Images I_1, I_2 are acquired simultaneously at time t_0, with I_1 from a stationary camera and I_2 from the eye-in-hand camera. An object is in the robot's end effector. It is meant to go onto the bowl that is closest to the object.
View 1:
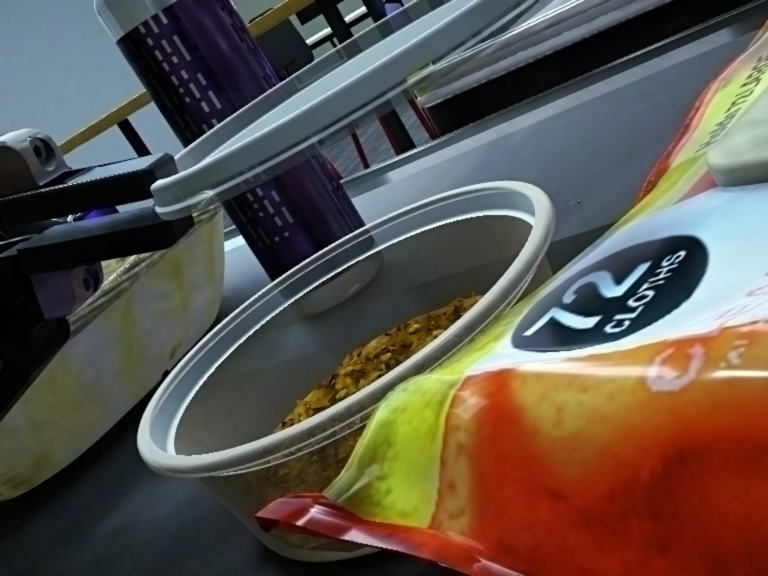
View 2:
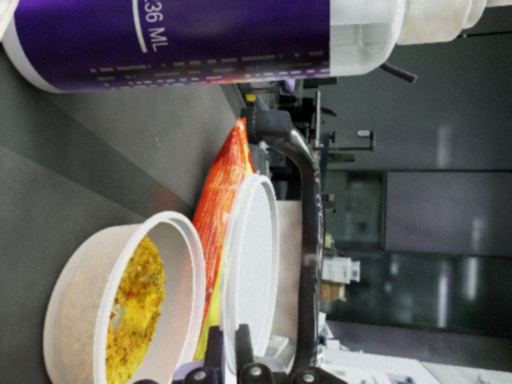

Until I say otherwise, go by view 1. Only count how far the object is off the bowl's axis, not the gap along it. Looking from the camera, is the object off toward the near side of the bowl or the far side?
Far side
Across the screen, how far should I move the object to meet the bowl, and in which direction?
36.0 mm to the left
